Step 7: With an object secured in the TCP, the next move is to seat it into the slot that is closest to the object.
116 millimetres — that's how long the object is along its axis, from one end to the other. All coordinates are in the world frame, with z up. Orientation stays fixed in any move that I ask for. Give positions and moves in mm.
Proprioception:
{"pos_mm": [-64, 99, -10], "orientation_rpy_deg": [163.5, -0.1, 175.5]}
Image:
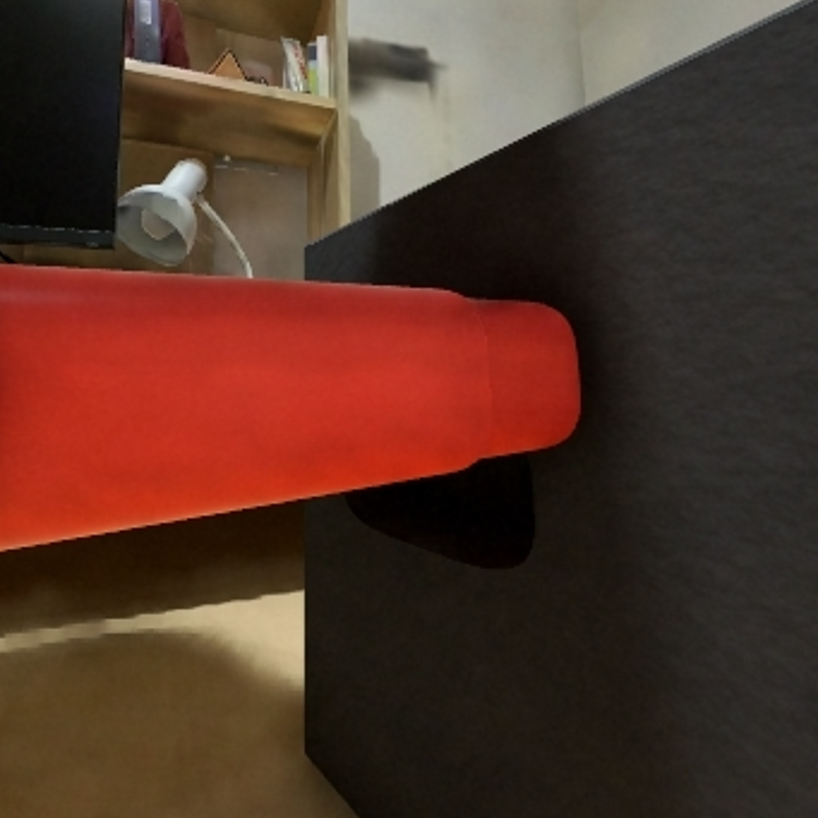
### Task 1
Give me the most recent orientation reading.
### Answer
[163.5, -0.1, 175.5]

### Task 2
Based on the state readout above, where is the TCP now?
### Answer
[-64, 99, -10]
